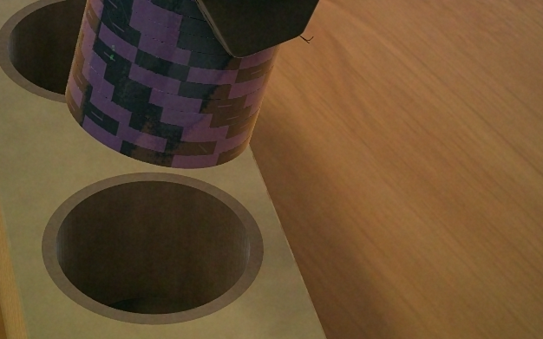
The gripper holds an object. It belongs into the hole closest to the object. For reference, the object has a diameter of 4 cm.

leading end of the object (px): (159, 111)
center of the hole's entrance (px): (153, 244)
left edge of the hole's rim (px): (55, 241)
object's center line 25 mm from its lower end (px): (188, 10)
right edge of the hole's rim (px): (249, 246)
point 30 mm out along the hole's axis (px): (156, 142)
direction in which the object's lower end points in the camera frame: [-0.28, 0.78, 0.56]
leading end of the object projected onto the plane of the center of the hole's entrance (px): (155, 243)
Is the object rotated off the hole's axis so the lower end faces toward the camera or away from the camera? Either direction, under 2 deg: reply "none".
toward
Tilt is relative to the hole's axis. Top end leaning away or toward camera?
away
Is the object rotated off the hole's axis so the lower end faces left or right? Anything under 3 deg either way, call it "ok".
left
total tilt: 13 deg
